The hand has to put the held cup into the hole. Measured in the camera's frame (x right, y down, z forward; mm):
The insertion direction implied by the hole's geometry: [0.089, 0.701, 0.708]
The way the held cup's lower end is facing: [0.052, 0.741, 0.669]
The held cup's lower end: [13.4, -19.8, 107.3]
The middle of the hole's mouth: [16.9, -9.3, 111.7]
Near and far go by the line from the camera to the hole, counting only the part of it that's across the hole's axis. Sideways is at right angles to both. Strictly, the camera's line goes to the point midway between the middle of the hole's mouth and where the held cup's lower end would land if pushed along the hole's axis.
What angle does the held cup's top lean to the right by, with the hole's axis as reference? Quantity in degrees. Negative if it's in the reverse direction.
1.8
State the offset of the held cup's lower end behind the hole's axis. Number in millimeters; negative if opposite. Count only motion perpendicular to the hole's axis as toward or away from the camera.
4
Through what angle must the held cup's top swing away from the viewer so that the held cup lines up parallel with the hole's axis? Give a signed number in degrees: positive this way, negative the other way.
-3.4
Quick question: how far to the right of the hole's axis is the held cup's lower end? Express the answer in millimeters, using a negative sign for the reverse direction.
-3
